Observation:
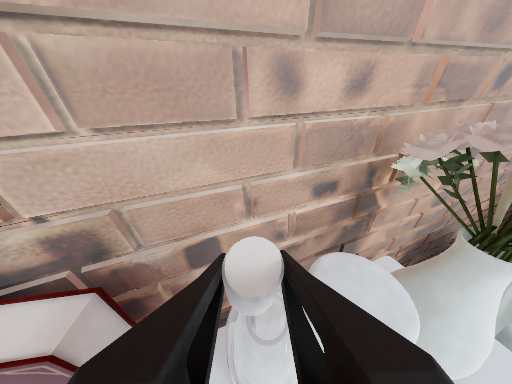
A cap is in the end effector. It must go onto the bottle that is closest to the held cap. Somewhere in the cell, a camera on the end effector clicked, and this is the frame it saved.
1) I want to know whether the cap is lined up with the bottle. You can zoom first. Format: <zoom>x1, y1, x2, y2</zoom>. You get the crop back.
<zoom>170, 234, 320, 384</zoom>
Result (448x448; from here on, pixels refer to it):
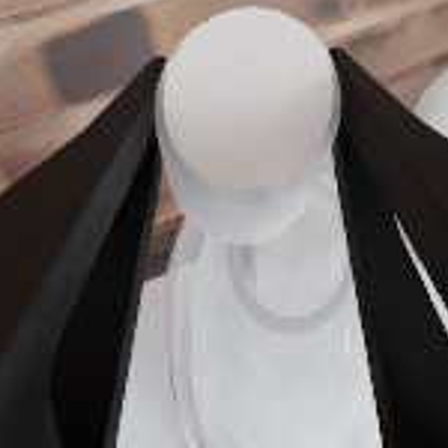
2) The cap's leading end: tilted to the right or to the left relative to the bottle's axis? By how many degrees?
Left, 4°
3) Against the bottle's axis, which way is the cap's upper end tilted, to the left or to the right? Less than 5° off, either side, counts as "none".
none
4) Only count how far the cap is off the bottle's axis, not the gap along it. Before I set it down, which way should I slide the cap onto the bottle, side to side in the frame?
Right
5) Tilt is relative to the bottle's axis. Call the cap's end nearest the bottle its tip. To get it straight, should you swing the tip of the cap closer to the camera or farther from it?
closer
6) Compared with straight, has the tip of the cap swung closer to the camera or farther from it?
farther
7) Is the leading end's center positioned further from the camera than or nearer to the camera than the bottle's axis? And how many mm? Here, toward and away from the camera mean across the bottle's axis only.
Further, 0.3 mm
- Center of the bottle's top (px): (290, 193)
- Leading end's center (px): (246, 142)
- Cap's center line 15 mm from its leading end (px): (247, 116)
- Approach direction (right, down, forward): [0.04, 0.86, 0.51]
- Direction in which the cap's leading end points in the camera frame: [-0.03, 0.74, 0.67]
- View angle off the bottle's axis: 25°
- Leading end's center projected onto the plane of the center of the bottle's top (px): (250, 194)
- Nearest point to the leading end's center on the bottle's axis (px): (290, 141)
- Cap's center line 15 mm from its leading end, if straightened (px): (242, 103)
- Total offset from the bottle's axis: 10.2 mm
